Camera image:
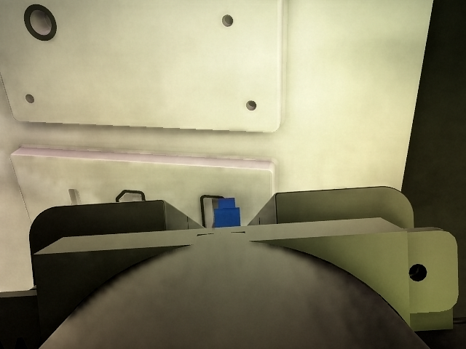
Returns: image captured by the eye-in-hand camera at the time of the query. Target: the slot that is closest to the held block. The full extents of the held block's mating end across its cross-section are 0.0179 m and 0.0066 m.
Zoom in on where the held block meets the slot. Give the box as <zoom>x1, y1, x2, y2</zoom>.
<zoom>180, 160, 280, 260</zoom>
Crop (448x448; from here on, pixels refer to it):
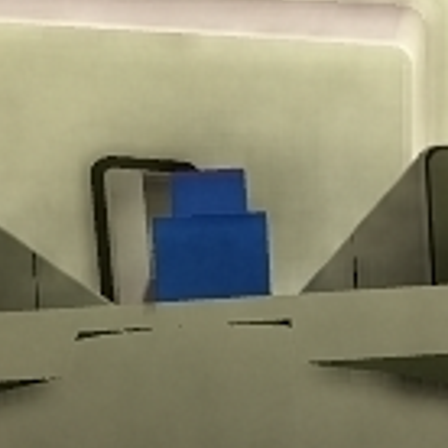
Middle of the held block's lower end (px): x=213, y=253
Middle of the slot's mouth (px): x=154, y=262
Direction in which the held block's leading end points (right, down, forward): [-0.04, -0.47, 0.88]
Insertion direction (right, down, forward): [0.20, -0.48, 0.85]
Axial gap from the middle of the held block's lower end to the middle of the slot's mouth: 4.7 mm
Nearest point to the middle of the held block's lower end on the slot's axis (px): x=142, y=290
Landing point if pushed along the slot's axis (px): x=223, y=225
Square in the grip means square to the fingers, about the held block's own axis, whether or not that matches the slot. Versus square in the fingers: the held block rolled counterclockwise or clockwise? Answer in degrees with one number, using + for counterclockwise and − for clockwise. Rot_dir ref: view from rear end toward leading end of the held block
-1
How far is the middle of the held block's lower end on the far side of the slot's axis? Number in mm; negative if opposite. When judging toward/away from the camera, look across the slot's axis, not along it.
-7.0
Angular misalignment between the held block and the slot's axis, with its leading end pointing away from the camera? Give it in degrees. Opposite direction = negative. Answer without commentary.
+5
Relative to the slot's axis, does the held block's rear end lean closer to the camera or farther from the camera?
Closer
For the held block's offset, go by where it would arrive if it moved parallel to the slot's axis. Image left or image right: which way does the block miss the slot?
Image right
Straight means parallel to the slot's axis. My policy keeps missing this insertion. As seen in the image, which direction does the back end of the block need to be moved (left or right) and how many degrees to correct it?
Left, 13 degrees
